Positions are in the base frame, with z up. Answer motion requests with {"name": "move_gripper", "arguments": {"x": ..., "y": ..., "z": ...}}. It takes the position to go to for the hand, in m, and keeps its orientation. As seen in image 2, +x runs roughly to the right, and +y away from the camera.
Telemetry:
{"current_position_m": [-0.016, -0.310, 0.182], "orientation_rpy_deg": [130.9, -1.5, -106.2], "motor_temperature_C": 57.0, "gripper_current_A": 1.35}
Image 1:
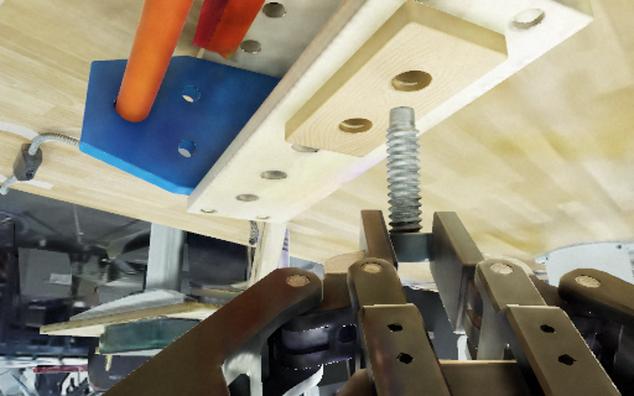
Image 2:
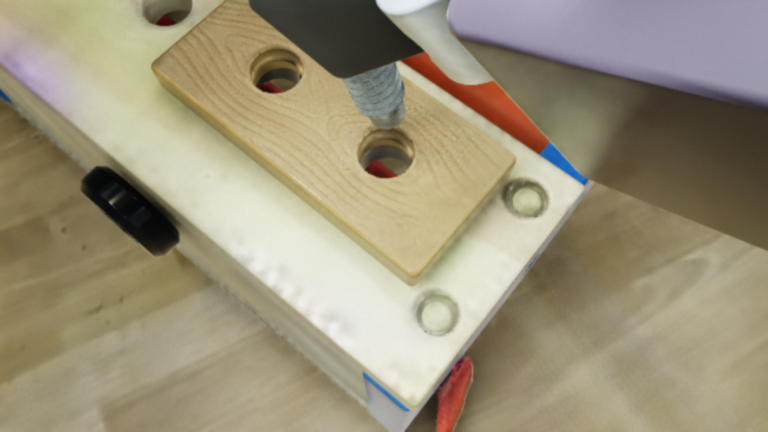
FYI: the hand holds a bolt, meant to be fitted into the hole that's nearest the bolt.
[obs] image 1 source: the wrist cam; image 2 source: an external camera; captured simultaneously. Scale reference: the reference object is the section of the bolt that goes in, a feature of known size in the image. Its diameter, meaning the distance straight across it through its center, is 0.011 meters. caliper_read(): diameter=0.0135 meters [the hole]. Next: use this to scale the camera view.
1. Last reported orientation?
[130.9, -1.5, -106.2]
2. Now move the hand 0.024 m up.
{"name": "move_gripper", "arguments": {"x": -0.016, "y": -0.310, "z": 0.206}}
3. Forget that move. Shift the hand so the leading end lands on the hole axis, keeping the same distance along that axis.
{"name": "move_gripper", "arguments": {"x": -0.017, "y": -0.314, "z": 0.182}}
